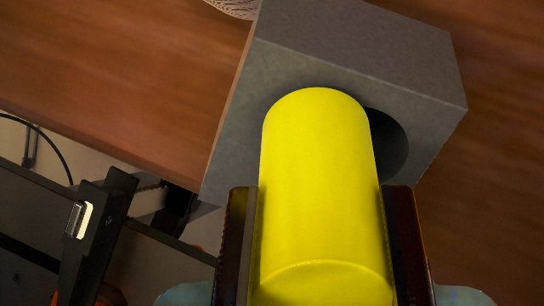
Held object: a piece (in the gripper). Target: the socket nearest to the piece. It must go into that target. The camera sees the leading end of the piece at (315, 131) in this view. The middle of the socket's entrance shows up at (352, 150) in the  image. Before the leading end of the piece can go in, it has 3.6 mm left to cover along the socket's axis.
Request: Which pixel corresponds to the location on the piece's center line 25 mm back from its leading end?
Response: (318, 193)
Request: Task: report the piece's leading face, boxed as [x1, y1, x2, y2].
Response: [262, 86, 369, 170]
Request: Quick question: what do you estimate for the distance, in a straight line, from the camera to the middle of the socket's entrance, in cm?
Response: 16.9 cm
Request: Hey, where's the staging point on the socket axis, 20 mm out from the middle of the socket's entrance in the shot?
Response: (352, 199)
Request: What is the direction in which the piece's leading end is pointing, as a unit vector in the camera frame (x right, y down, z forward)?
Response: [0.03, -0.64, 0.77]
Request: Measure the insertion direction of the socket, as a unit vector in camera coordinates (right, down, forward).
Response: [0.11, -0.65, 0.75]
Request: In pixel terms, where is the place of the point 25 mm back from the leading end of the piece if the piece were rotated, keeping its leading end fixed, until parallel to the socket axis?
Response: (310, 194)
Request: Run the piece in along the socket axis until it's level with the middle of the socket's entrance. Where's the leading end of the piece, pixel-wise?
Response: (316, 123)
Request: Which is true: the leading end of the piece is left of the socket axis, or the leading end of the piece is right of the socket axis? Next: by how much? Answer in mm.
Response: left, 10.7 mm
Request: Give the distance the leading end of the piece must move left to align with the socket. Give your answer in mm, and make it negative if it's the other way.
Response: -10.7
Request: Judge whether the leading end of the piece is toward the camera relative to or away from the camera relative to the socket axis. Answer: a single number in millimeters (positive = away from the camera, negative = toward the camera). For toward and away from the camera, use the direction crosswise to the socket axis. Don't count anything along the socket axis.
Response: -9.5
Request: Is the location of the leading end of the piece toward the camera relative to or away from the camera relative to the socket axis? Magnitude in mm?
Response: toward, 9.5 mm
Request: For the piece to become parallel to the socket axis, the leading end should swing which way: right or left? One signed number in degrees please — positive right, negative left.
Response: 5
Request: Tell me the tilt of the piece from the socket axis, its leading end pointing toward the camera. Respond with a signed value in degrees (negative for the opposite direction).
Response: -1
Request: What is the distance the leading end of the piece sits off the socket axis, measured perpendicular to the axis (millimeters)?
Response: 14.3 mm
